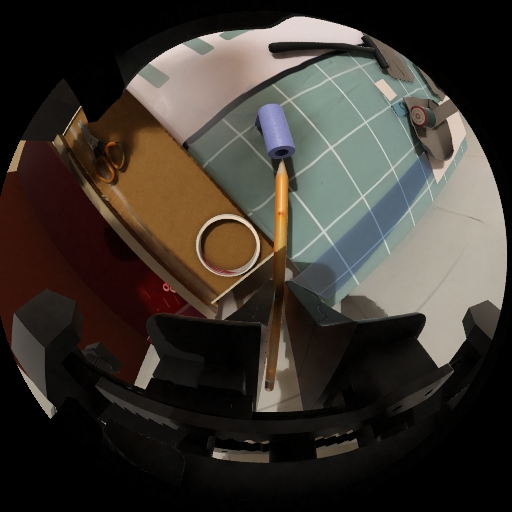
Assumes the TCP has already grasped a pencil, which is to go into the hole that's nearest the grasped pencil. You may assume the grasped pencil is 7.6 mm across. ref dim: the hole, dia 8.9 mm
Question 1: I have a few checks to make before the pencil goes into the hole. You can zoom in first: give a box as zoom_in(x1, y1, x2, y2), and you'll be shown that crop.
zoom_in(220, 120, 320, 220)
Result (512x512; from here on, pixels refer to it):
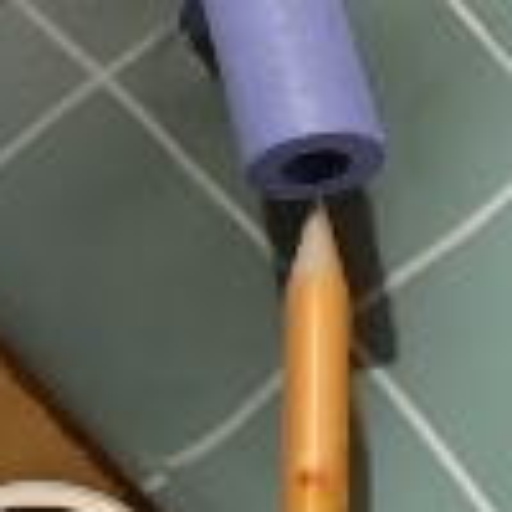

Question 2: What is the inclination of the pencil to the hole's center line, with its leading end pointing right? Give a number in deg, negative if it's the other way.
12

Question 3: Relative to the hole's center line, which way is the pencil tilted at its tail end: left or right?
left

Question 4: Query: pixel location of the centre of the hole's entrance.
(316, 167)

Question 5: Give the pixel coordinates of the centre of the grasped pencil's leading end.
(317, 191)

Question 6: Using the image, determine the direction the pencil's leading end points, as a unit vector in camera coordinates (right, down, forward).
[0.04, -1.00, -0.09]

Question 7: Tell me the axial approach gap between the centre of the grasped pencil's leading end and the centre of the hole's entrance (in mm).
1.6 mm

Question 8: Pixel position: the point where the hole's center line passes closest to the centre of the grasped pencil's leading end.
(319, 178)
